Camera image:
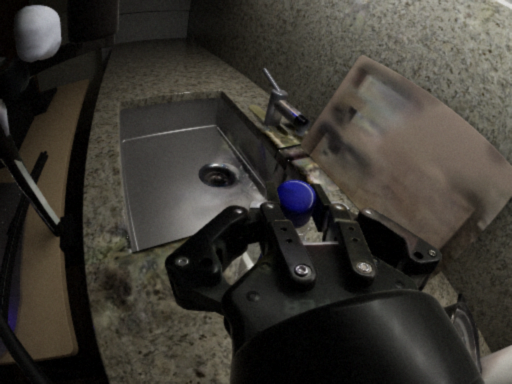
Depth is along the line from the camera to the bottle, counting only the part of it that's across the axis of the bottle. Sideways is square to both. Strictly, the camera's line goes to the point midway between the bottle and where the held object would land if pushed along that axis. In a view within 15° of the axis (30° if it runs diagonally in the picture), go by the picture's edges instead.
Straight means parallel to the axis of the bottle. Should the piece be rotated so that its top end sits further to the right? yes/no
yes
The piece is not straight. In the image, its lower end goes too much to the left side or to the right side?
right
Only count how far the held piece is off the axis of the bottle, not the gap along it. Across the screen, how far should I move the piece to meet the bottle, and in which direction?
6.6 mm to the right
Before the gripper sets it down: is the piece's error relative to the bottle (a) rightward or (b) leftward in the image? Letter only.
b
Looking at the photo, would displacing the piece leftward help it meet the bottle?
No
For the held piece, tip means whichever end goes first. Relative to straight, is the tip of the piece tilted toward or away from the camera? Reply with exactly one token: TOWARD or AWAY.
AWAY
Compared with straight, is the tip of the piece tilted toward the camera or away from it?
The tip is tilted 12° away from the camera.
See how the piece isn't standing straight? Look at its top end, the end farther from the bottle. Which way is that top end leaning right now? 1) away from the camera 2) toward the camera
2
